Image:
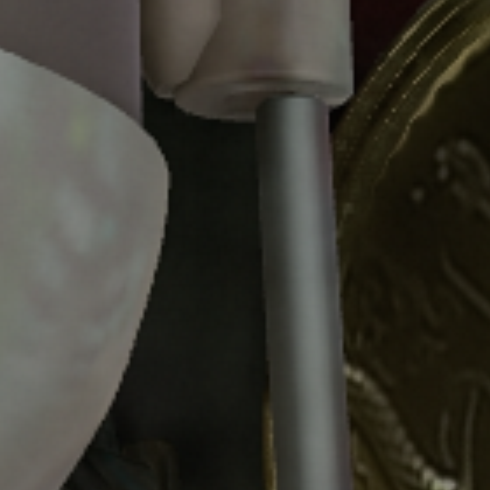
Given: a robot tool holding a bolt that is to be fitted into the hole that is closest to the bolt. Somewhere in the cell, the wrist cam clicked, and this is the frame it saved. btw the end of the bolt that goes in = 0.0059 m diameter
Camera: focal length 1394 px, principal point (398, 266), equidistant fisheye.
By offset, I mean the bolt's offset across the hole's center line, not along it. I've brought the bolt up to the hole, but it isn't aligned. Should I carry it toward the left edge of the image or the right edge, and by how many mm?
The left edge, 2.3 mm
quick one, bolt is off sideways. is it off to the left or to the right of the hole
to the right
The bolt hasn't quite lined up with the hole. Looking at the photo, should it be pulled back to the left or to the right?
It should be pulled back to the left.
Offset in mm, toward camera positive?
2.8 mm
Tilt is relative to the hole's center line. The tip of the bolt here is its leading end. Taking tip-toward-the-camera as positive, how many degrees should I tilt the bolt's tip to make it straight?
5 degrees
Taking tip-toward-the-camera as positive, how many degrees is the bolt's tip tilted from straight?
-5 degrees
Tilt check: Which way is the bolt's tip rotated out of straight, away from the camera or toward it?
The tip is rotated 5° away from the camera.
